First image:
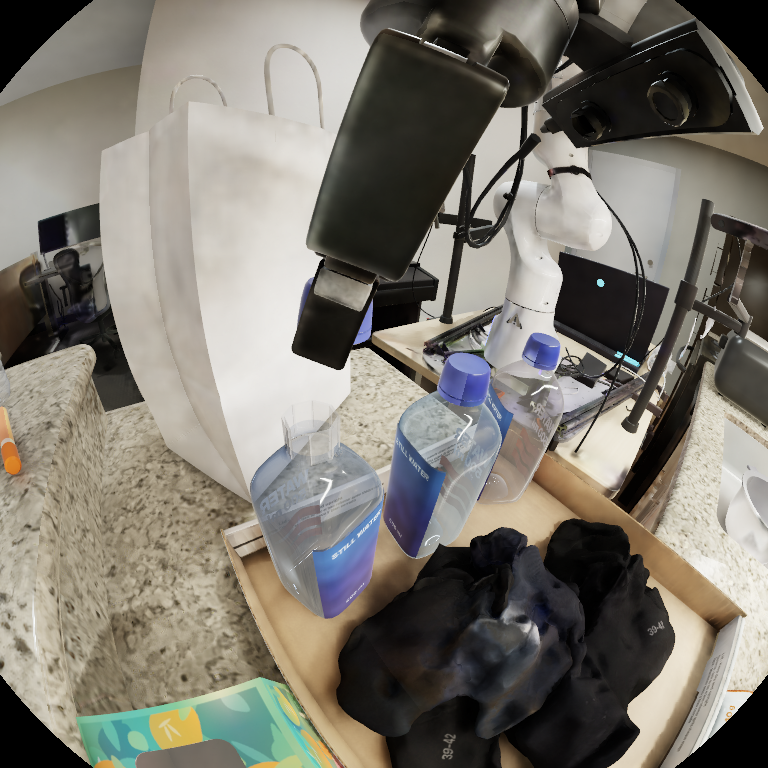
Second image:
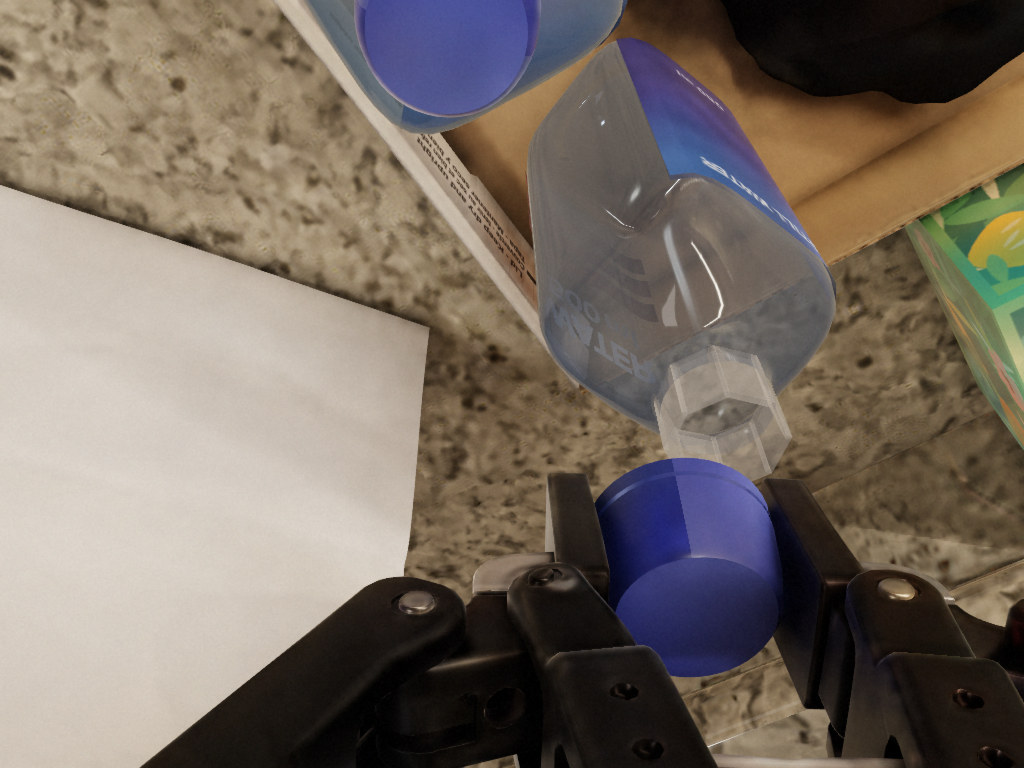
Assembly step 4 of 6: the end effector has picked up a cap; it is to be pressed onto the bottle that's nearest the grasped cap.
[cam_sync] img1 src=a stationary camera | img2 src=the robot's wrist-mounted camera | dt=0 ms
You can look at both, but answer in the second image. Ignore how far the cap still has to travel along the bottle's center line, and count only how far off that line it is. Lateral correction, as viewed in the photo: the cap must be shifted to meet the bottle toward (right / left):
Right
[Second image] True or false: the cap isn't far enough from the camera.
True
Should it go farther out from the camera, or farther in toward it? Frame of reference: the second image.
Farther out from the camera, 12.3 mm.
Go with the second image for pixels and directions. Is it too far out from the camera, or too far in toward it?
Too far in toward the camera, 12.3 mm.
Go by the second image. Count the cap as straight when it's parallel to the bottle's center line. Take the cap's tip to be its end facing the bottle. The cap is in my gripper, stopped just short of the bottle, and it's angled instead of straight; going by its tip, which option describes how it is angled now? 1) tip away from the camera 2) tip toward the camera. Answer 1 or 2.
1
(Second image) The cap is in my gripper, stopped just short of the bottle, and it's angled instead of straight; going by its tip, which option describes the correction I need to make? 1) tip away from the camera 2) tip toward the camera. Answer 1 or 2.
2
